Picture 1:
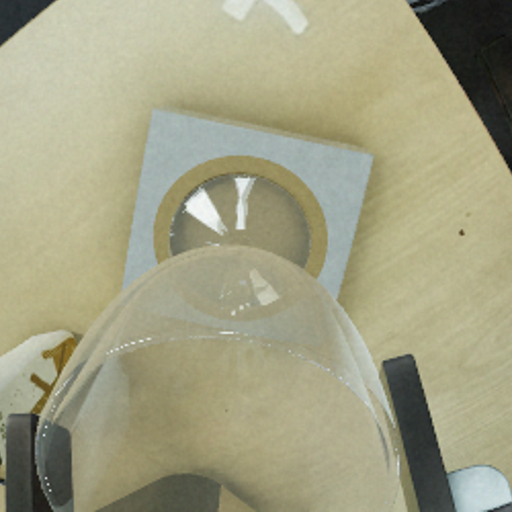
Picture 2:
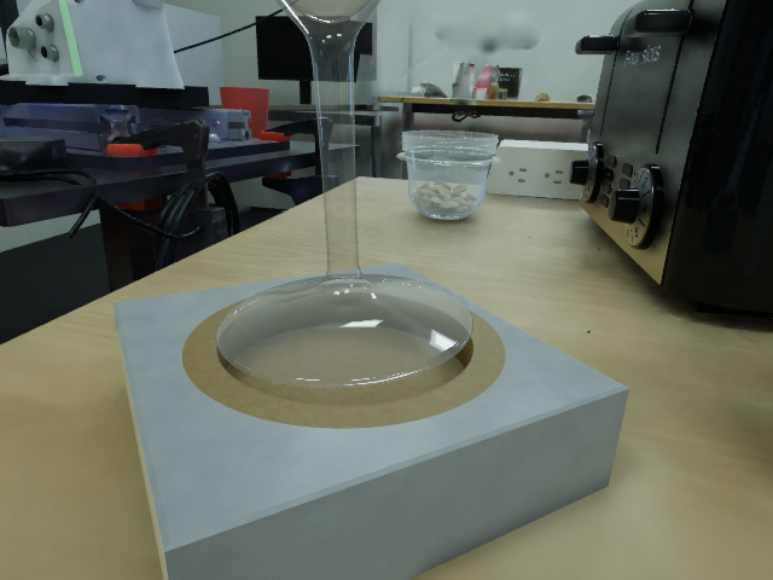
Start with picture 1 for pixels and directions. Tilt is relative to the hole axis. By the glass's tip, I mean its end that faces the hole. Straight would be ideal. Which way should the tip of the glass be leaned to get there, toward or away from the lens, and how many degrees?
Toward the lens, 3°
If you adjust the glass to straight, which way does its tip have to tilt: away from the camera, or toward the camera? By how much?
Toward the camera, 3 degrees
